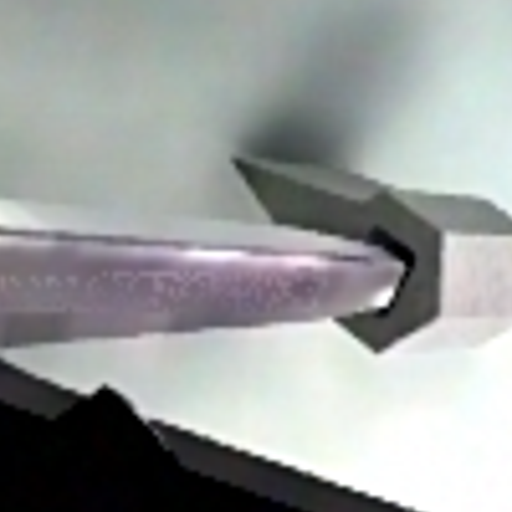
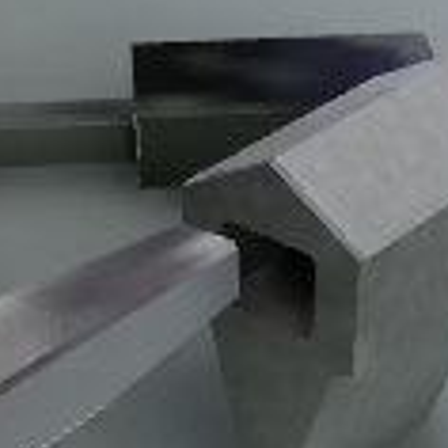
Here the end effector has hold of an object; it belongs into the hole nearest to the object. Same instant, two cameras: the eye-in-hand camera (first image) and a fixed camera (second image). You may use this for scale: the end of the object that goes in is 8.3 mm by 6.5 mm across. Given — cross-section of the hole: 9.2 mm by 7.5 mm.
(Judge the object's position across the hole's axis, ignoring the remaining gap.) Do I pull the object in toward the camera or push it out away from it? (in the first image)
Push it out away from the camera, 3.6 mm.
